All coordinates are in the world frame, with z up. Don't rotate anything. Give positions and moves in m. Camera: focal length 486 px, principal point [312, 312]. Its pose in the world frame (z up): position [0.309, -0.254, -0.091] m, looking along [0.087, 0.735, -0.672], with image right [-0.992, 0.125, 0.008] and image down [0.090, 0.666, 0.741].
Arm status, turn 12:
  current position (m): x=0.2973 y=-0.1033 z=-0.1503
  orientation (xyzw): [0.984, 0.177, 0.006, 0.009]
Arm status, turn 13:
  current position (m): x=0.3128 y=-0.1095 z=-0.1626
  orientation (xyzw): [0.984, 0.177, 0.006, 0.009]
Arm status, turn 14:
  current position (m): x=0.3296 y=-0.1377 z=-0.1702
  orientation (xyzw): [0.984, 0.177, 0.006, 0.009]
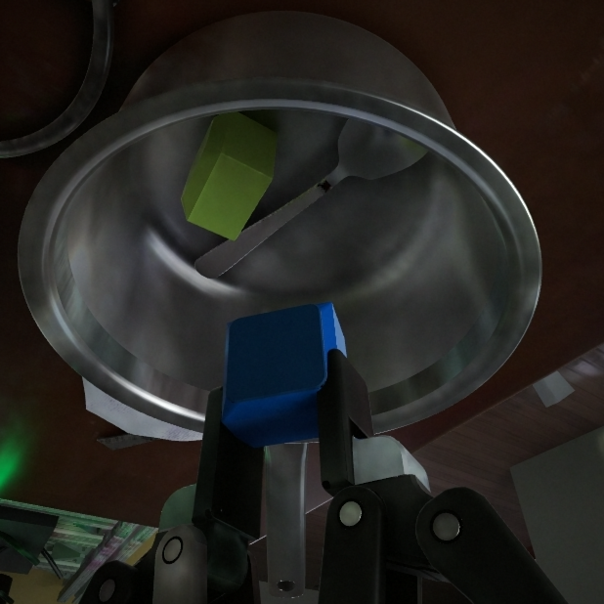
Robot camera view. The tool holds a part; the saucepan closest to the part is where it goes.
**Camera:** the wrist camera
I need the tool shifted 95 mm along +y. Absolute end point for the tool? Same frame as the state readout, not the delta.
x=0.3296 y=-0.0427 z=-0.1702
